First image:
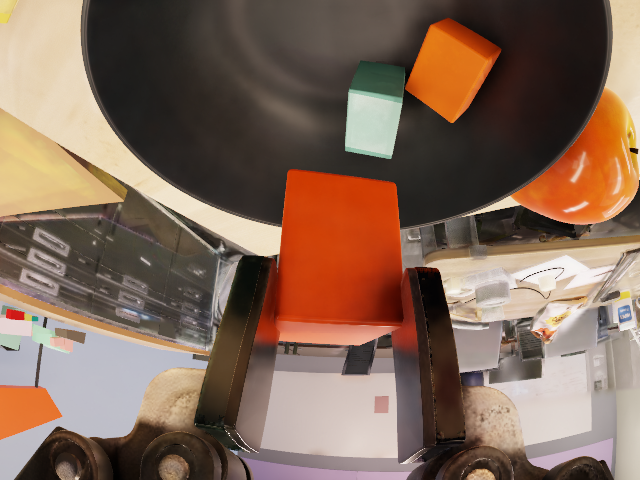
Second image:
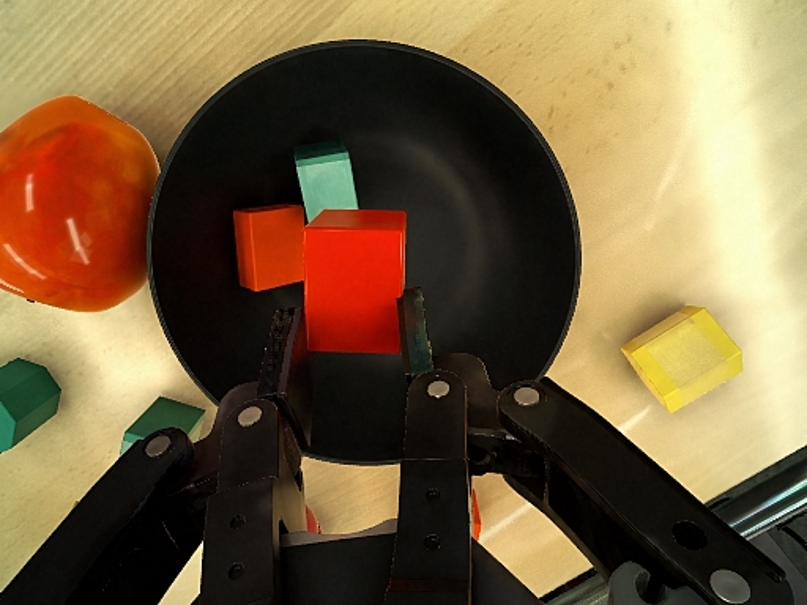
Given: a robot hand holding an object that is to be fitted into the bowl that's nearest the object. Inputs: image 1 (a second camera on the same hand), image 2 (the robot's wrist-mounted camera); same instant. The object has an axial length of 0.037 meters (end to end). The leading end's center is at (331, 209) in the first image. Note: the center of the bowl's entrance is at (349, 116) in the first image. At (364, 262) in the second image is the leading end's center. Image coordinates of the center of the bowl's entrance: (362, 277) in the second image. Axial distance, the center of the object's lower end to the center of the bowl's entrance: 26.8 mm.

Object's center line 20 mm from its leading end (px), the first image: (329, 274)
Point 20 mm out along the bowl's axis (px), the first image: (350, 168)
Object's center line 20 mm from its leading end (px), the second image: (359, 277)
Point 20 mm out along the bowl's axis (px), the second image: (357, 290)
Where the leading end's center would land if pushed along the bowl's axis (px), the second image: (370, 247)
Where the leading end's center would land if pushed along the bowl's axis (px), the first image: (333, 140)

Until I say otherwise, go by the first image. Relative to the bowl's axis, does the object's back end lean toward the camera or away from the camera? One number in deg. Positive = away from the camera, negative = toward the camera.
-1

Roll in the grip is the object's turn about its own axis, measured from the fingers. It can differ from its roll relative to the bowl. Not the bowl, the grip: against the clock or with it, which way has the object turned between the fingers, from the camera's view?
with

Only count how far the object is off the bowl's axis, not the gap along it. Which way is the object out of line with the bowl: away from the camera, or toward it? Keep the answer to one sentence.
It is out of line away from the camera.

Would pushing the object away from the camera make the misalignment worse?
Yes

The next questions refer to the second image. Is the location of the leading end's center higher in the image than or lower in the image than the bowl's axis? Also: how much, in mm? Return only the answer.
12 mm higher
